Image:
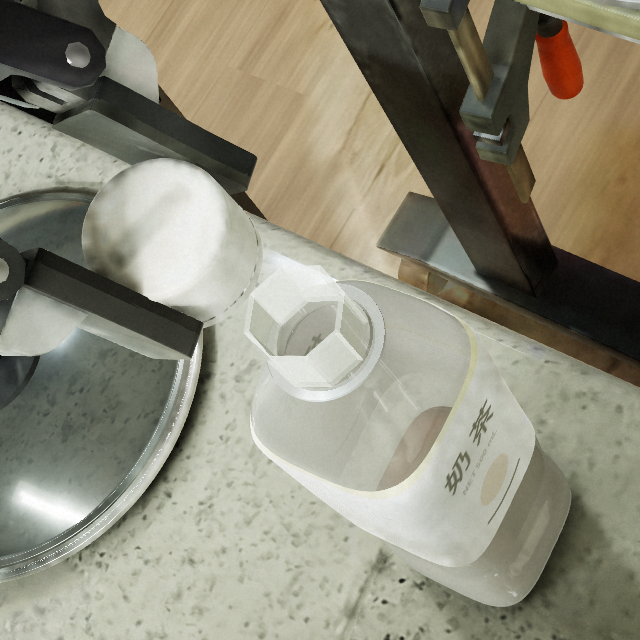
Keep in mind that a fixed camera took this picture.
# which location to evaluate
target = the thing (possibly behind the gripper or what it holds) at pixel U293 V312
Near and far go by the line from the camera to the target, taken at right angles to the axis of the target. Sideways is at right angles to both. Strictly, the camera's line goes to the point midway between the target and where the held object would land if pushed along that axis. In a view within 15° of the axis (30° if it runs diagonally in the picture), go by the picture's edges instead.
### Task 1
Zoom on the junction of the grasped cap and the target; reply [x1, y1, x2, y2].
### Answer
[70, 150, 380, 460]
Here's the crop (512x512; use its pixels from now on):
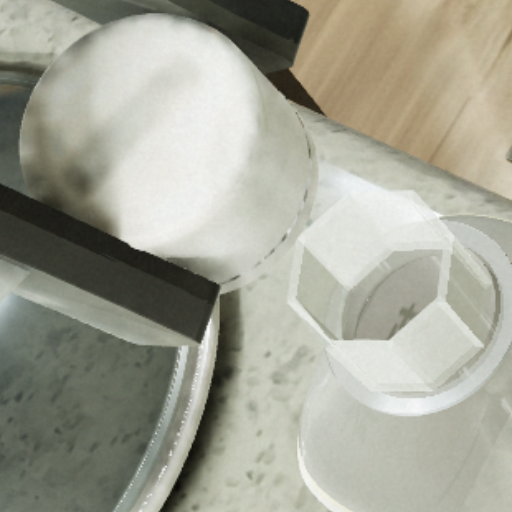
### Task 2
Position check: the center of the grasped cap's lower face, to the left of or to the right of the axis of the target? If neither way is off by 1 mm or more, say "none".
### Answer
Left
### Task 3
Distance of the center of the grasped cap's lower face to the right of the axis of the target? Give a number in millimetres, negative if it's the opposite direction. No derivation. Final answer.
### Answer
-8.7
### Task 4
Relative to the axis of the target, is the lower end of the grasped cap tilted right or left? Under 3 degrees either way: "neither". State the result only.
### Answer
neither
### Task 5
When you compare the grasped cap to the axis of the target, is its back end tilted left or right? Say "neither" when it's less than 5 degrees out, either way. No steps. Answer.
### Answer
neither
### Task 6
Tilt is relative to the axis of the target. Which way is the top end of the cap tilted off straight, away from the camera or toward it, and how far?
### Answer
Toward the camera, 9.1 degrees
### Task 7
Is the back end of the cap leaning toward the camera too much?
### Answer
Yes
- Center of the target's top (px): (369, 267)
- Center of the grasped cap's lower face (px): (202, 186)
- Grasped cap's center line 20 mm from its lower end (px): (147, 132)
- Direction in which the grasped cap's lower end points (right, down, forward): [0.23, 0.28, 0.93]
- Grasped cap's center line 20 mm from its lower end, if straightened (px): (132, 116)
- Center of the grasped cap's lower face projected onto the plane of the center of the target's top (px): (309, 291)
